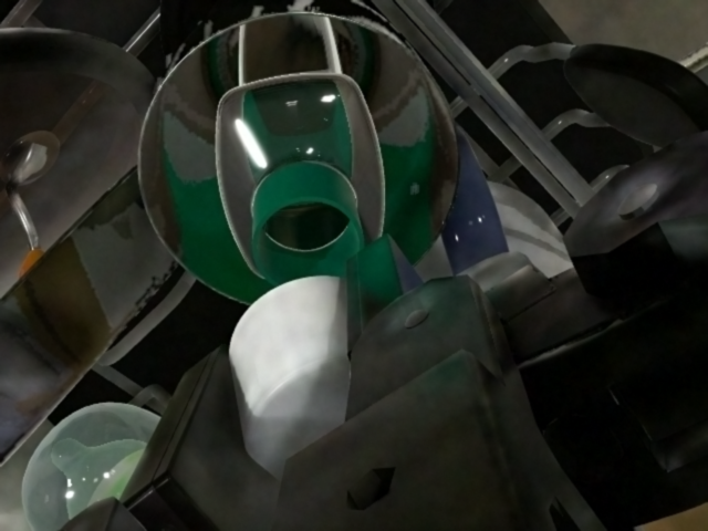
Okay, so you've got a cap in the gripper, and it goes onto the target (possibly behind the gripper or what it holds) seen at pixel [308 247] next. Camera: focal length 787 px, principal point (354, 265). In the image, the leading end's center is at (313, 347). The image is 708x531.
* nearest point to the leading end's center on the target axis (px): (318, 364)
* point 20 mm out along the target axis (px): (313, 308)
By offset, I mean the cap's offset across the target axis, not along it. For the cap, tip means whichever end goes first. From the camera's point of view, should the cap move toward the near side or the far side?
Toward the far side.
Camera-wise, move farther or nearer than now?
Farther
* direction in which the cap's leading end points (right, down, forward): [-0.23, -0.50, 0.84]
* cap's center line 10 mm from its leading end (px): (328, 392)
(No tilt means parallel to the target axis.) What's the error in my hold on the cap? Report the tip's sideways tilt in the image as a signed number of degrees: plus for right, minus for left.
-8°
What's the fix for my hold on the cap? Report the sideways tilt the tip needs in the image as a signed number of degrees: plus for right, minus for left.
8°
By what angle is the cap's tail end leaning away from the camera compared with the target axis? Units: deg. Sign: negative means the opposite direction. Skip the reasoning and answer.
1
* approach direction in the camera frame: [-0.09, -0.49, 0.87]
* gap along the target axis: 34.8 mm
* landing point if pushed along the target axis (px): (304, 232)
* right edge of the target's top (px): (364, 243)
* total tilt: 8°
